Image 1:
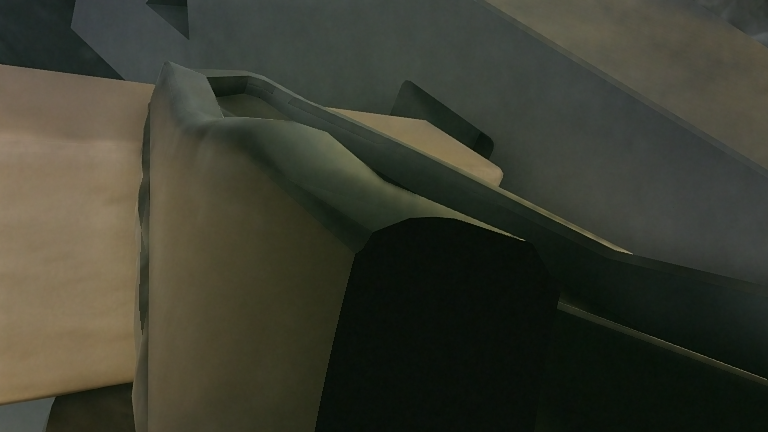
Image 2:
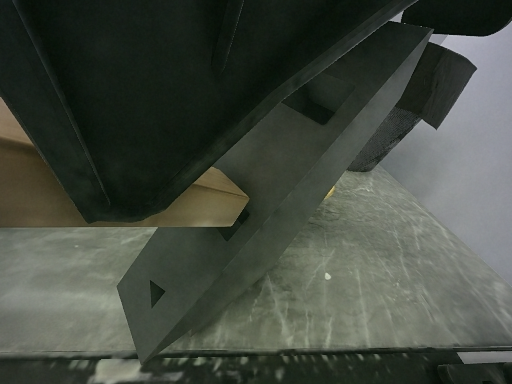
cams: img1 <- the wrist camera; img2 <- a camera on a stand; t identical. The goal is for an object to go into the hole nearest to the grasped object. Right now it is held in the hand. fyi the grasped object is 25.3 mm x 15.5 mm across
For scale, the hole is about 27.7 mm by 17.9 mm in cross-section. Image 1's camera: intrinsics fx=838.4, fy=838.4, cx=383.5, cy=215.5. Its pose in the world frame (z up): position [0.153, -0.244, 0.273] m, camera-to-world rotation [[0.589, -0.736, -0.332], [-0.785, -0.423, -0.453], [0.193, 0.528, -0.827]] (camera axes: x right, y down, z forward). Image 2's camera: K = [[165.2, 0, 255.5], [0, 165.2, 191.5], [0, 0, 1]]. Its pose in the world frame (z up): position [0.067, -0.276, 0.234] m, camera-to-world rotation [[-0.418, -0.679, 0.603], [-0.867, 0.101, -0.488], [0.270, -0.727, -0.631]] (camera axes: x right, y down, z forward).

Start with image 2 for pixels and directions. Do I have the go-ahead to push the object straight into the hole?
No. Swing the object's back end 7° towards the camera, pivoting on its leading end. Twist it 4° clockwise, as seen from its back end. Shift the object 5.9 mm down in the image and 4.3 mm away from the camera. Then guide it straight in.
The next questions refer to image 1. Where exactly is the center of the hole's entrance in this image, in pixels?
[412, 193]
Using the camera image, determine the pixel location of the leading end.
[428, 227]
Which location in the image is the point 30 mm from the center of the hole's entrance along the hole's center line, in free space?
[246, 219]
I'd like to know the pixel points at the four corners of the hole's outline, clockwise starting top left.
[404, 76], [496, 142], [418, 306], [341, 235]
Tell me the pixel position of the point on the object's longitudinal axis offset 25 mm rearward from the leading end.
[289, 229]
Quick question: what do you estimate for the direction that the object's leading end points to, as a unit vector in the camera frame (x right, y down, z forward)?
[0.67, 0.00, 0.74]
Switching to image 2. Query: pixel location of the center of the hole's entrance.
[221, 208]
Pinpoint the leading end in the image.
[225, 196]
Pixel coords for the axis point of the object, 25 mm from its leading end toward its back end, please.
[174, 185]
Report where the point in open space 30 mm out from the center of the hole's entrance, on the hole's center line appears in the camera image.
[165, 202]
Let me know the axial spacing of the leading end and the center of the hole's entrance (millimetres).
4.1
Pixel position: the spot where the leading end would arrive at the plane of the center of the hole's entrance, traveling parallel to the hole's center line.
[230, 197]
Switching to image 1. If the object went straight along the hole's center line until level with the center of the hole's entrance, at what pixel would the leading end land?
[446, 223]
